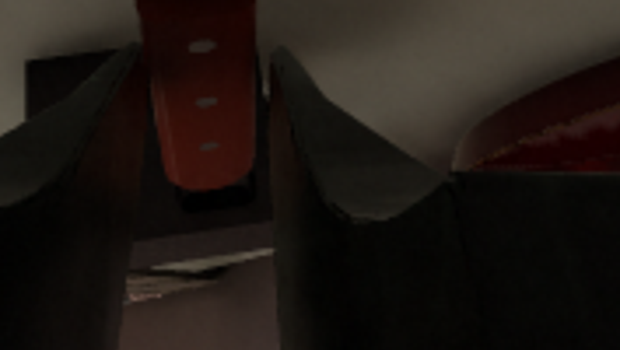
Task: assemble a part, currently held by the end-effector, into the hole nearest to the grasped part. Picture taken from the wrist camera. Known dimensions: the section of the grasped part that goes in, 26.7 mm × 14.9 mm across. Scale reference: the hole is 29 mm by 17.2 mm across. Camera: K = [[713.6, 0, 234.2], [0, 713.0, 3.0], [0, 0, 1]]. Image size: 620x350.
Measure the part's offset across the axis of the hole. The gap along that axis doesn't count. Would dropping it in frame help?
No
